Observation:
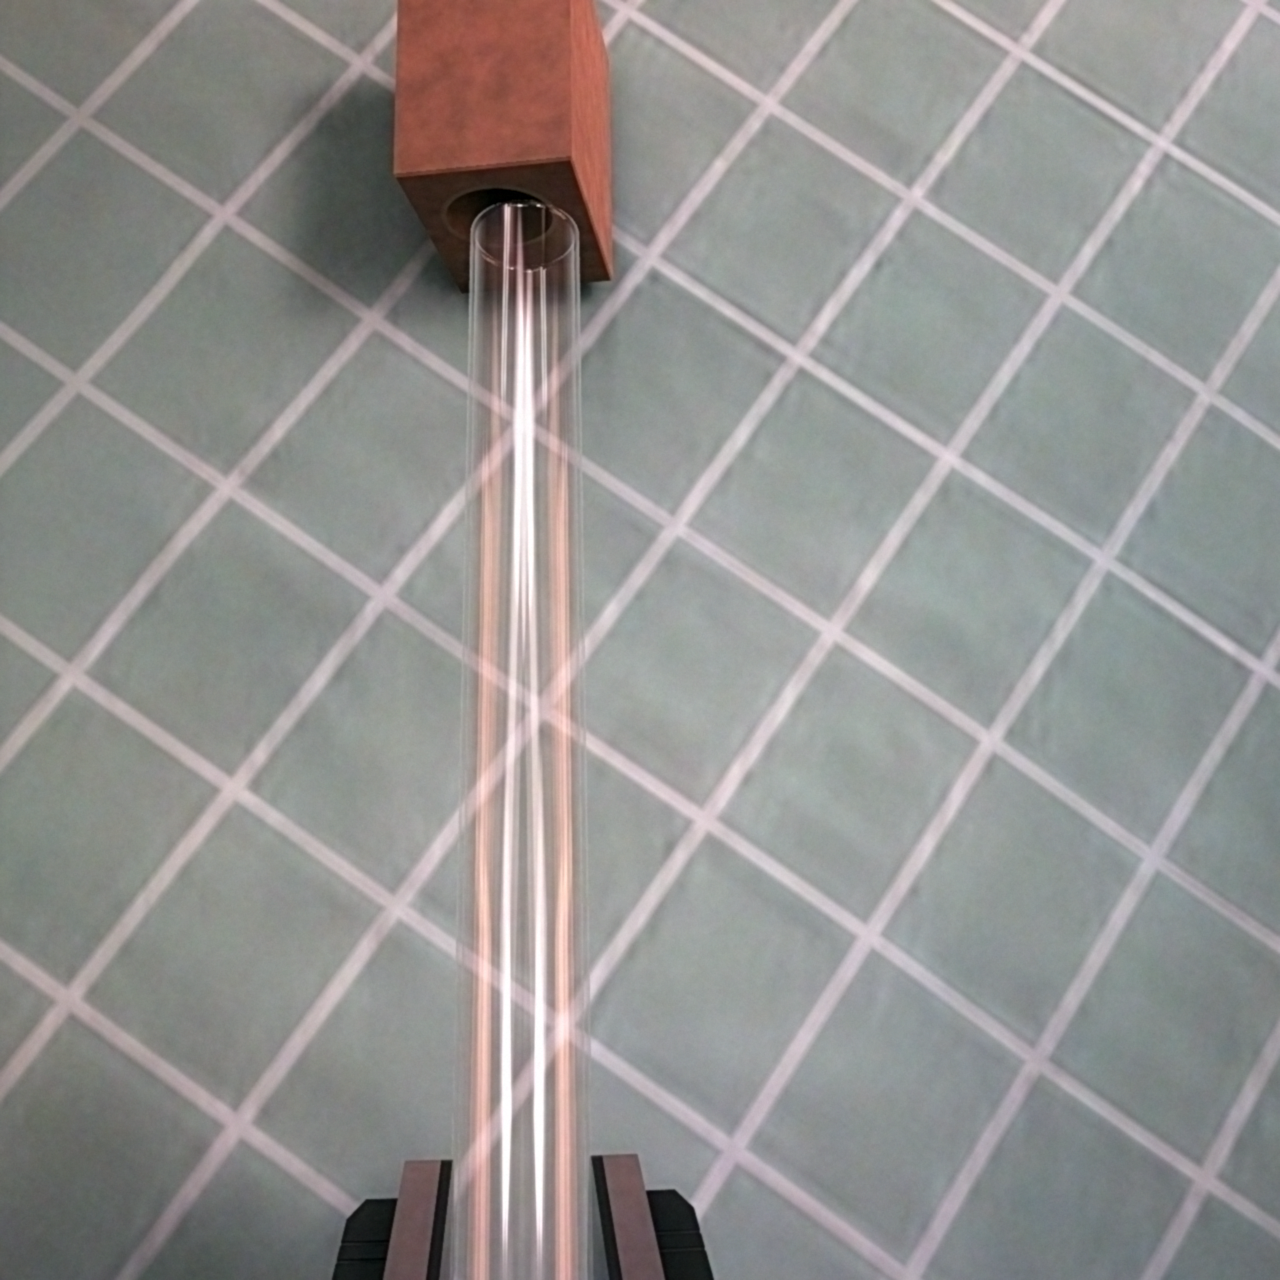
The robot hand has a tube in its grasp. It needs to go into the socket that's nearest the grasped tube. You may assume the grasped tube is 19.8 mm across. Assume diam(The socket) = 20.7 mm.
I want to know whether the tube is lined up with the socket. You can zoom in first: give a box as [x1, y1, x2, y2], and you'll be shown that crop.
[190, 0, 940, 750]
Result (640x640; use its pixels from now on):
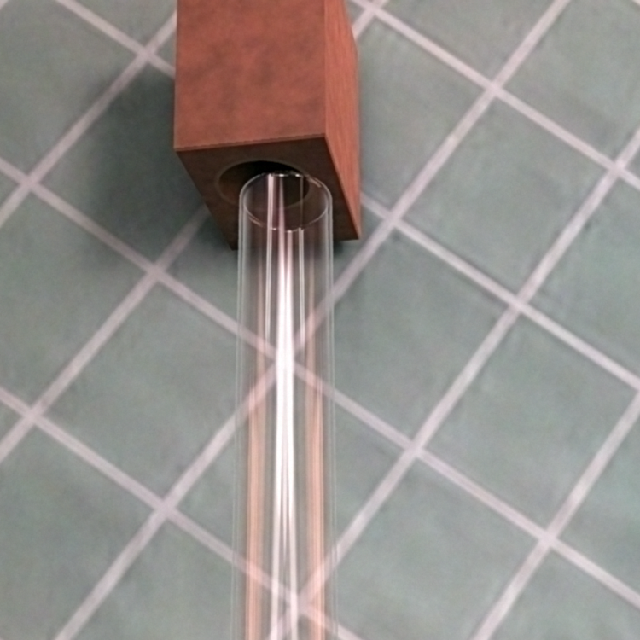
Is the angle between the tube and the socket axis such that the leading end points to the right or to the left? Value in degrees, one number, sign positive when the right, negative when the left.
0
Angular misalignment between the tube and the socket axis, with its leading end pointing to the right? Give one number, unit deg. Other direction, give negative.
0
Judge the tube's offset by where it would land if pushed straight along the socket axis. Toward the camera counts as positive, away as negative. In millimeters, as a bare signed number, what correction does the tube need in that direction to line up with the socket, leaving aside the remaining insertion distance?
-12.4
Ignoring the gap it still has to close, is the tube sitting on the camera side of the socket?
Yes
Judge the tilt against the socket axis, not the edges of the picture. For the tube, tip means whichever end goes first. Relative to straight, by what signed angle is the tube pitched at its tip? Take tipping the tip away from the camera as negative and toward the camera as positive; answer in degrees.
-8°
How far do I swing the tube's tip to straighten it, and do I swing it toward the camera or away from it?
8°, toward the camera
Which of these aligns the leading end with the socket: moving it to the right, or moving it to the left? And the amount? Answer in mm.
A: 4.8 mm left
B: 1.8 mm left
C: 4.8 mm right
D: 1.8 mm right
A
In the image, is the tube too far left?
No
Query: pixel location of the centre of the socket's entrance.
(264, 185)
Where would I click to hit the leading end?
(285, 199)
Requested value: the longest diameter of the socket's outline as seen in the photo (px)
91 px
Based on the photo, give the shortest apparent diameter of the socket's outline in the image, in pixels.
48 px
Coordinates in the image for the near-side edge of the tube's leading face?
(286, 169)
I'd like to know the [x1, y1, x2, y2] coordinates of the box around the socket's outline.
[218, 160, 309, 208]
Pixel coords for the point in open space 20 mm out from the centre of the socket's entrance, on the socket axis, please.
(263, 266)
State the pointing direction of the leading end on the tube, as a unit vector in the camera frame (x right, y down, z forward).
[-0.03, -0.93, 0.36]
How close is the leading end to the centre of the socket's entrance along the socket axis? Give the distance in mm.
10.5 mm
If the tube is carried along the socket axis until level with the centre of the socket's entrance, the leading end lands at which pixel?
(285, 156)
